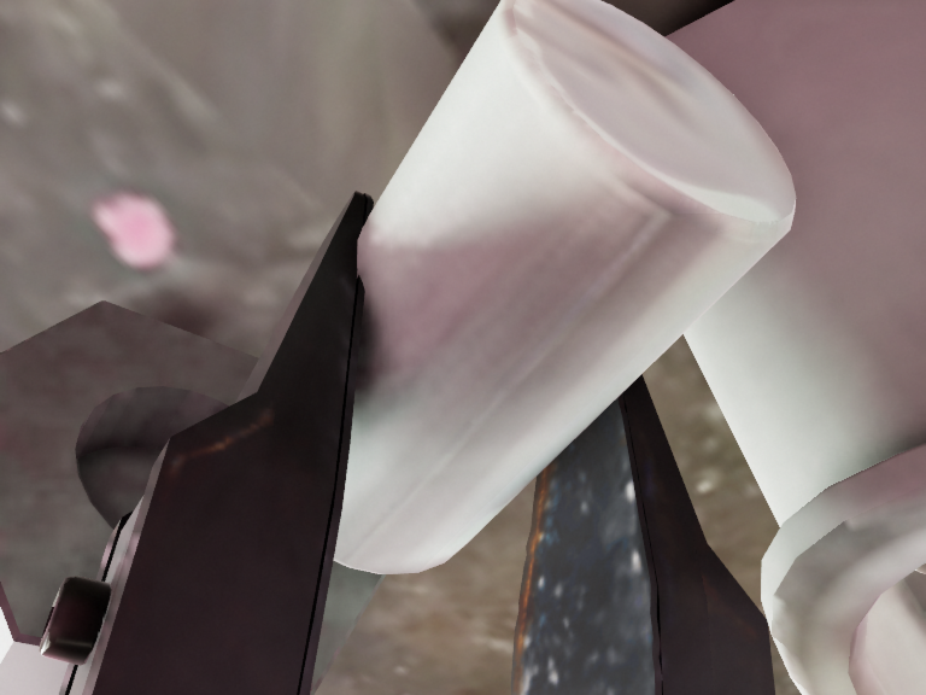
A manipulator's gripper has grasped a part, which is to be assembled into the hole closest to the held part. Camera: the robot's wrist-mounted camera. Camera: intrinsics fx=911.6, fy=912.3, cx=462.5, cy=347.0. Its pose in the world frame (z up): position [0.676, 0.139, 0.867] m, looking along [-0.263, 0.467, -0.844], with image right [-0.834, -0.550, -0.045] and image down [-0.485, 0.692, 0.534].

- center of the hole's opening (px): (195, 473)
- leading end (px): (365, 465)
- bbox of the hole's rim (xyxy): [75, 386, 301, 572]
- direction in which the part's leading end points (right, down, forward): [-0.50, 0.61, 0.61]
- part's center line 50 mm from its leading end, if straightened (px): (661, 90)
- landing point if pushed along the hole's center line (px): (288, 562)
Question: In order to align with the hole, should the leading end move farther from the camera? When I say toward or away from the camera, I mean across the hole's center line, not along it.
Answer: yes
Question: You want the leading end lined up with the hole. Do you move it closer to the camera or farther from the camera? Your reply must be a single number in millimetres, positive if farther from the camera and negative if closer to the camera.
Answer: 3.6
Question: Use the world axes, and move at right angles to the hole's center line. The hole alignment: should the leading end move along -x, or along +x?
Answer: +x
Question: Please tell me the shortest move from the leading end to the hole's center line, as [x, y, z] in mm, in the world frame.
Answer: [14.2, 0.0, -6.6]
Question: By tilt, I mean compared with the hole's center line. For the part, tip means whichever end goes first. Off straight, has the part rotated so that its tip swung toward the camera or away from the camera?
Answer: Away from the camera
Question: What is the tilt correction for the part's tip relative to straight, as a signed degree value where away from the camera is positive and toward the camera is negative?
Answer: -10°
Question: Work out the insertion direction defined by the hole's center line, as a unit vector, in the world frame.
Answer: [0.00, 1.00, 0.00]
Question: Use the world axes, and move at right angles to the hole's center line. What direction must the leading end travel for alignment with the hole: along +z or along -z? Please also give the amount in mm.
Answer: -z, 6.6 mm
